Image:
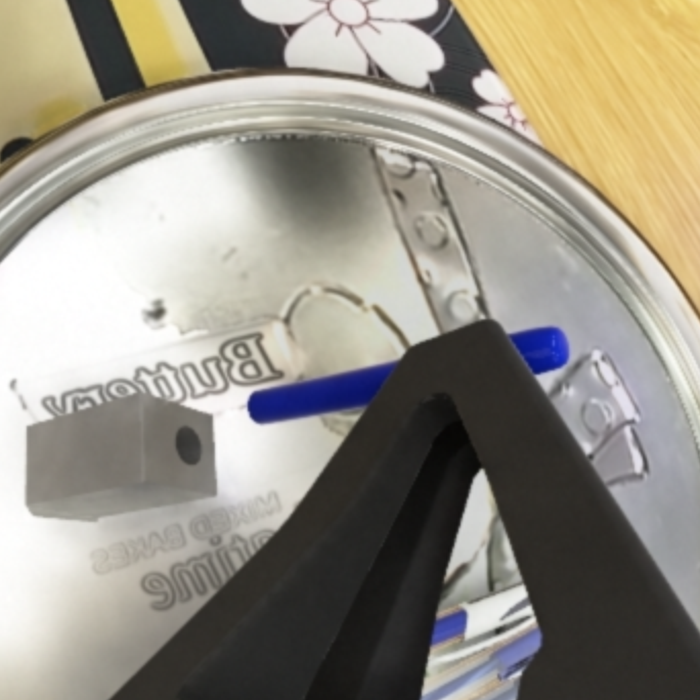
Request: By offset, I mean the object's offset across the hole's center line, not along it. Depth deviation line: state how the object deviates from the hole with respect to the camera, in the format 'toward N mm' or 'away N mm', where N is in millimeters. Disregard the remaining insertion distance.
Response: away 3.4 mm

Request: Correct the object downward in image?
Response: Yes

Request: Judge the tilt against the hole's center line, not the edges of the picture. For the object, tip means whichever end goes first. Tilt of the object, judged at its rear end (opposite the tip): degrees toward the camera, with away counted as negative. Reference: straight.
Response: 9°

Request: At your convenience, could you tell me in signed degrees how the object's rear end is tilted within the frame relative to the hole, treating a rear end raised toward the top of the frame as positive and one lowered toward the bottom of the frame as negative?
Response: -3°

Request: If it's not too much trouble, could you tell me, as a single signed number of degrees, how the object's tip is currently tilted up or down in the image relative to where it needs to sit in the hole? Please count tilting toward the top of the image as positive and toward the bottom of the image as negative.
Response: +3°

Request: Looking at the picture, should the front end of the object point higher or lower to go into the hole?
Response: lower
